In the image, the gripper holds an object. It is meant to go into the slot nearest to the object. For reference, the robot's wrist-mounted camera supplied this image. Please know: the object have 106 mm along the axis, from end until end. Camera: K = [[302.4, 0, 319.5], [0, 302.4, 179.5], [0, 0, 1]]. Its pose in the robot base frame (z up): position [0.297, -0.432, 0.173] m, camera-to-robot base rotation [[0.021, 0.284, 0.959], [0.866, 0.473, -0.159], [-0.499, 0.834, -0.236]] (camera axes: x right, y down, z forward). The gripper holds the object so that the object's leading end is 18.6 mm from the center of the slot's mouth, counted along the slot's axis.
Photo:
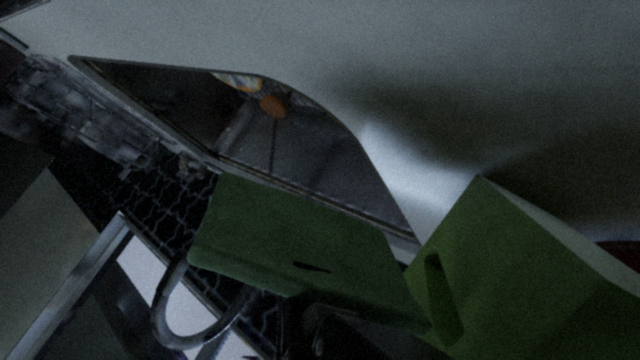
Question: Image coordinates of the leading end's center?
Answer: (398, 275)

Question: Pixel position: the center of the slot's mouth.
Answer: (437, 289)

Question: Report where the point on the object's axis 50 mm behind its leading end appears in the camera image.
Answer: (315, 247)

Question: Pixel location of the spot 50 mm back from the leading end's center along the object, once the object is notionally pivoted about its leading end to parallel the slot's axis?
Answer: (318, 228)

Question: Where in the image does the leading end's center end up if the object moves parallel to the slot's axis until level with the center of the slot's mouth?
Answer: (429, 294)

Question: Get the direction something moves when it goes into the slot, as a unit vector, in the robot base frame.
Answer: [0.10, 1.00, 0.00]

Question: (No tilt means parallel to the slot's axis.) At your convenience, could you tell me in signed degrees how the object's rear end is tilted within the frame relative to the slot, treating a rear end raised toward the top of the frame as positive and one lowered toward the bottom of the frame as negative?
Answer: -10°

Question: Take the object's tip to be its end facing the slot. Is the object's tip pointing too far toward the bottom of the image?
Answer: No

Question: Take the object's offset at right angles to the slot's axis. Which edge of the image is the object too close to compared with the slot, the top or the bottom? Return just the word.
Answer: bottom

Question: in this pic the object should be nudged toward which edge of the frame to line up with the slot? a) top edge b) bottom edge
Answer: a

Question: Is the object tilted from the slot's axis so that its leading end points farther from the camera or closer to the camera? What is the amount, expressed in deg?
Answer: Farther, 18 degrees

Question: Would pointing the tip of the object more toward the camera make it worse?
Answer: No

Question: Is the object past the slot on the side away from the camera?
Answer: Yes
